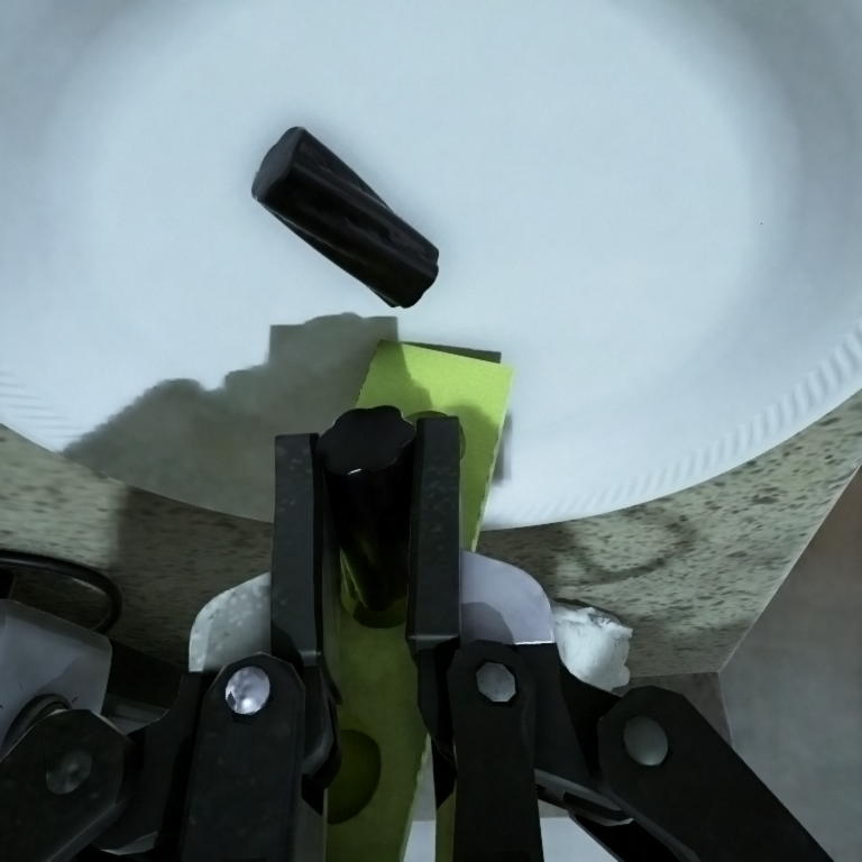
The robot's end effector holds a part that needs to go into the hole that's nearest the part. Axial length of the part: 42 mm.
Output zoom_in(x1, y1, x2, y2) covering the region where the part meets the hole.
zoom_in(230, 420, 540, 730)
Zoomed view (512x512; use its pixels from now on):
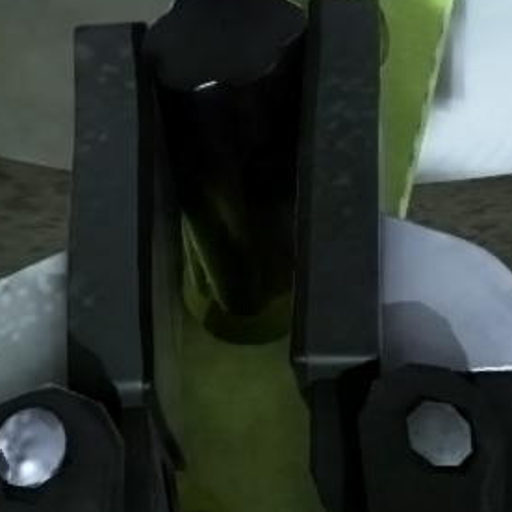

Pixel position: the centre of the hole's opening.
(255, 270)

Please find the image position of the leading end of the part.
(258, 262)

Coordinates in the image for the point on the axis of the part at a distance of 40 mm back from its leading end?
(216, 35)

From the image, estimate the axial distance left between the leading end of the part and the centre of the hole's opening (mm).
3.0 mm

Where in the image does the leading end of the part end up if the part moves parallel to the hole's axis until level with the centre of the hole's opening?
(259, 270)

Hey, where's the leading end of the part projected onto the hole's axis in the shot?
(254, 262)

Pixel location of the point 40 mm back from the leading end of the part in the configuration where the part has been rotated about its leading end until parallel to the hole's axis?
(237, 119)

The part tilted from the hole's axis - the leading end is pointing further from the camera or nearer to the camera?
nearer

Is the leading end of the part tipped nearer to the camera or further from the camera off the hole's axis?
nearer

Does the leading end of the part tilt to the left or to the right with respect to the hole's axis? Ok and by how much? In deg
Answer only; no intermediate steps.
right, 1 degree
